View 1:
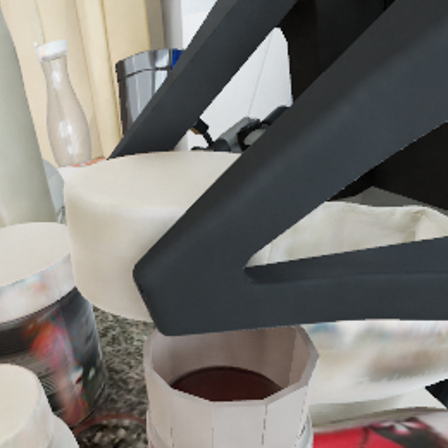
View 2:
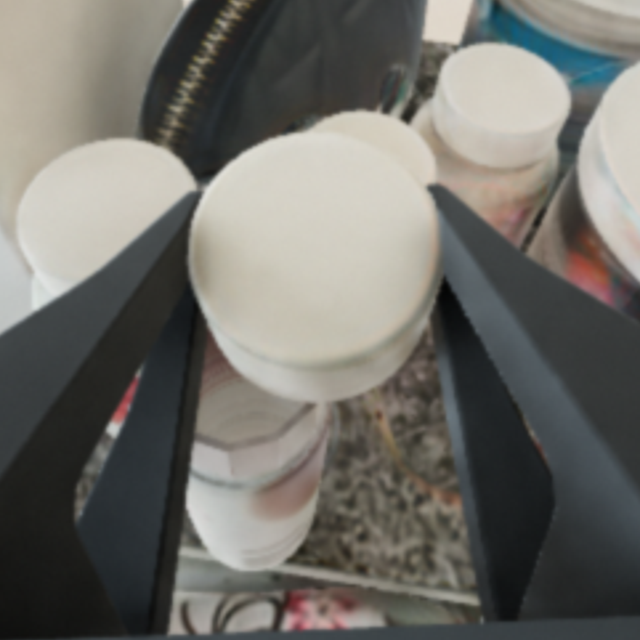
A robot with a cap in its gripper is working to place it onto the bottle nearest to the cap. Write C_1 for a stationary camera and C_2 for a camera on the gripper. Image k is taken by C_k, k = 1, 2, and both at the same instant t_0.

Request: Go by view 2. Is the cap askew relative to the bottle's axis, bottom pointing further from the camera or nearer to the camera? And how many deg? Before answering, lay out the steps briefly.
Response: If it were straight, the cap would be seen about 28° from end-on
It's seen about 21° from end-on
Its rear end leans 28 - 21 = 7° nearer to the camera, so its bottom points further from the camera
=> 7 degrees further

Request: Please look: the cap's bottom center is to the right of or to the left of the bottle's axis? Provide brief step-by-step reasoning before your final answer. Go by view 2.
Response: Bottom at (318, 287), bottle at (239, 353)
Gap along the axis ≈ 12.9 mm
Pushed straight on, it lands at (315, 319)
Its miss has a component of 76.8 px to the right
Scale that way ≈ 5.25 px/mm
Offset = 76.8 / 5.25 = 14.6 mm
=> right

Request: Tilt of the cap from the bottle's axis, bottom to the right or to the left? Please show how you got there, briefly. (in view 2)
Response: Bottom at (318, 287)
20 mm back along its center line: (316, 240)
If it were straight, that would be at (323, 226)
The difference has a component of 7.7 px to the left
At about 6.4 px/mm, that's 7.7 / 6.4 = 1.2 mm
Its rear end leans asin(1.2 / 20) = 3° that way, so its bottom points to the right
=> right

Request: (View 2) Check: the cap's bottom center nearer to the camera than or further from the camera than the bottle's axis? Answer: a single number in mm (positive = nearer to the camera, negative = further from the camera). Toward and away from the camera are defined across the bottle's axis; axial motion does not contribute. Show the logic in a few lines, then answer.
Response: View 2: bottom at (318, 287), bottle at (239, 353)
View 1: bottom at (163, 275), bottle at (223, 348)
Let g be the gap along the axis, d the offset away from view 2's camera, and s the offset to the right in view 2
s ≈ 14.6 mm
In view 2 it looks 8.8 mm out along the axis: 0.39 g + 0.91 d - 0.13 s = 8.8
In view 1 it looks 16.1 mm out along the axis: 0.78 g - 0.31 d + 0.55 s = 16.1
Solving: g = 12.8 mm, d = 6.3 mm
=> -6.3
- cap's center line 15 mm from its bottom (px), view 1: (166, 207)
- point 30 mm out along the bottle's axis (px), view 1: (225, 205)
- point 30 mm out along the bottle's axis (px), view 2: (229, 274)
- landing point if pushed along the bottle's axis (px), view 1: (167, 322)
